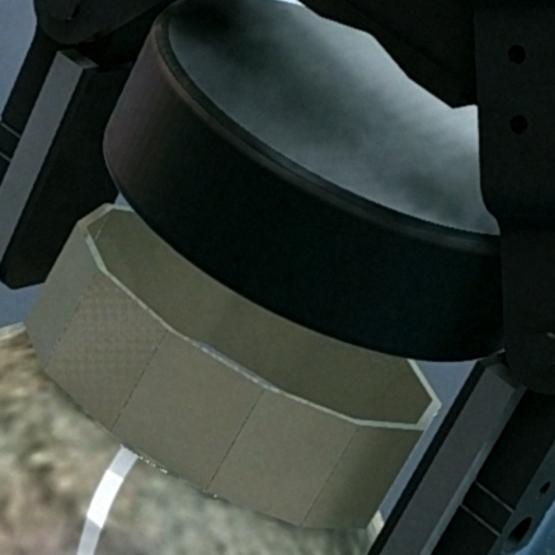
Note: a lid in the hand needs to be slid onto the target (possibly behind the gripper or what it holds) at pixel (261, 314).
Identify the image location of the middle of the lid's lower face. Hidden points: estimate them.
(312, 231)
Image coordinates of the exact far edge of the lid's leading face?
(352, 158)
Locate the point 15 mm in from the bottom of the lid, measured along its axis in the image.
(356, 142)
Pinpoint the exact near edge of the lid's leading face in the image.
(267, 315)
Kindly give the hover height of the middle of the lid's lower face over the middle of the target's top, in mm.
14
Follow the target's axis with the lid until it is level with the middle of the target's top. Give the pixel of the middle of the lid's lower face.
(264, 315)
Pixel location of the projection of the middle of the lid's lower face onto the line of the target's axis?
(309, 229)
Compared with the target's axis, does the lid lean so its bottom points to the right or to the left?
right
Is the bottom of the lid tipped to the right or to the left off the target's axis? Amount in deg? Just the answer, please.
3° right
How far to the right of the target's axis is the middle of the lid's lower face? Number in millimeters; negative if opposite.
1
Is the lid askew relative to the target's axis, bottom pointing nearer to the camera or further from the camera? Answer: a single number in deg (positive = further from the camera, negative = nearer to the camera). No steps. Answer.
8
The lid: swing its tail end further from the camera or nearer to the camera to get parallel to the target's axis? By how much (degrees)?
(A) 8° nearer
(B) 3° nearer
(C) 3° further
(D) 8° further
D
